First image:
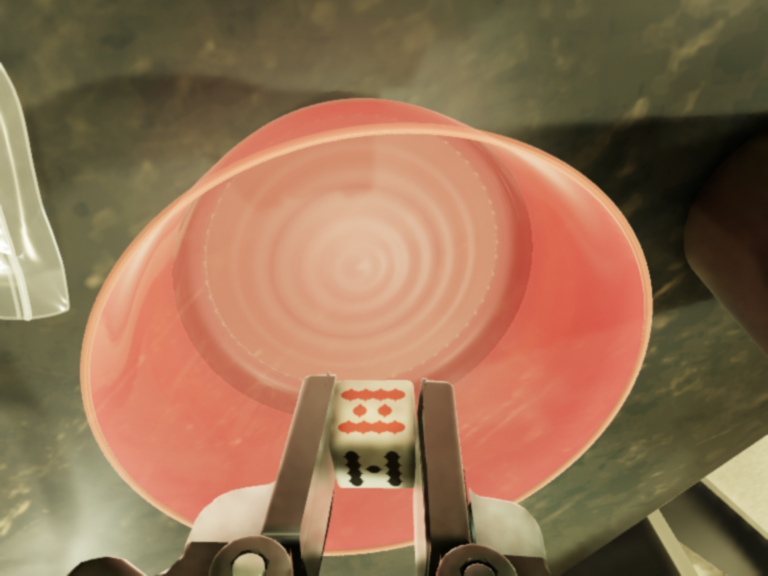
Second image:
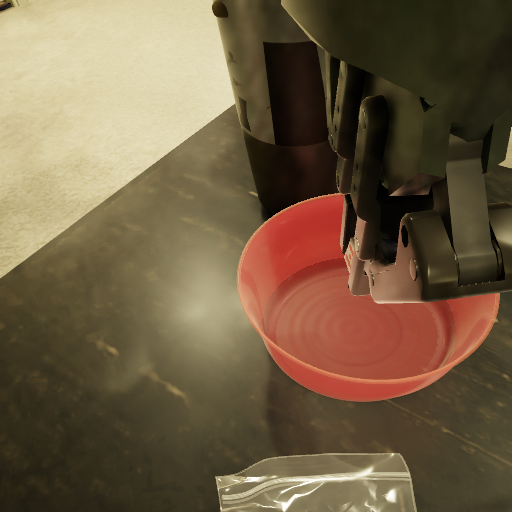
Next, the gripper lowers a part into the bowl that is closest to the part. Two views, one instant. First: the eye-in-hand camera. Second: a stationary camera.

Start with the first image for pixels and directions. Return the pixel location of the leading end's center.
(376, 401)
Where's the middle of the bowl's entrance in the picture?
(382, 391)
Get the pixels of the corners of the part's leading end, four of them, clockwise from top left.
(334, 378), (413, 377), (416, 423), (342, 423)
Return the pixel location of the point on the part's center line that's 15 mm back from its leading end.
(373, 465)
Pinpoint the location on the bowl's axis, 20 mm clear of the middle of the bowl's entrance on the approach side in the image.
(400, 466)
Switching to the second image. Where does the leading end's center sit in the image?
(364, 268)
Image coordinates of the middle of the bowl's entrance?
(362, 270)
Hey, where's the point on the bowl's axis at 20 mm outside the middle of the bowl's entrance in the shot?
(366, 239)
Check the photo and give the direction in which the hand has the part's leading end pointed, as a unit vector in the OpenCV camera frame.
[-0.08, 0.56, 0.82]
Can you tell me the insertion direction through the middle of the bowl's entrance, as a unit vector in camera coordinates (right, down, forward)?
[0.08, 0.71, 0.70]
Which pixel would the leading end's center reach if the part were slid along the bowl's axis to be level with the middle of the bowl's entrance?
(363, 273)
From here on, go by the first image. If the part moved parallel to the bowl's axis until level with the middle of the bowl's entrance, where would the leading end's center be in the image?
(374, 391)
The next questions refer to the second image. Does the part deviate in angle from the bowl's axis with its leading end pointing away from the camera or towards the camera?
away
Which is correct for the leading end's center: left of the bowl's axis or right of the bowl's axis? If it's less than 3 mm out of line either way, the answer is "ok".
ok
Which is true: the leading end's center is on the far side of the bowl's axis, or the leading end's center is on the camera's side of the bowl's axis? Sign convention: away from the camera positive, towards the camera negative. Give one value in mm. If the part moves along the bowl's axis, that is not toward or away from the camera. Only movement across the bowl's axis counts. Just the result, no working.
-2
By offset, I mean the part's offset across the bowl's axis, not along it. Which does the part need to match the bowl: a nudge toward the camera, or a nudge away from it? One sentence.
It needs a nudge away from the camera.
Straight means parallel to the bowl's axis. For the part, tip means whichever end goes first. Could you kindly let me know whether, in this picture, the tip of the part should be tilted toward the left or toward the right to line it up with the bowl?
The tip should be tilted toward the right.
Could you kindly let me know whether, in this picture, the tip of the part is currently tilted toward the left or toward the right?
The tip is tilted toward the left.
